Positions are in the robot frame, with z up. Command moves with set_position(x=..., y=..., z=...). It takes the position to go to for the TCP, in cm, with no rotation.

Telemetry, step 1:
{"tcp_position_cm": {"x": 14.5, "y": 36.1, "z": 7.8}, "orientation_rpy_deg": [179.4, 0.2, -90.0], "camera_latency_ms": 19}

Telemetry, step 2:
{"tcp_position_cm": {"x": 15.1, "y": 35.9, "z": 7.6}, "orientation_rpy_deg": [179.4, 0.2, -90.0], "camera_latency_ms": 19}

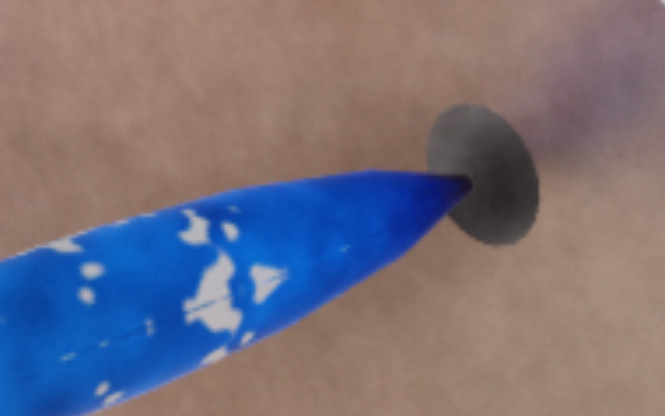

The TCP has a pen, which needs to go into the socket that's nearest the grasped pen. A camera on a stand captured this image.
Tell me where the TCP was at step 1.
{"x": 14.5, "y": 36.1, "z": 7.8}
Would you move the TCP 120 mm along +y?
set_position(x=15.1, y=47.9, z=7.6)
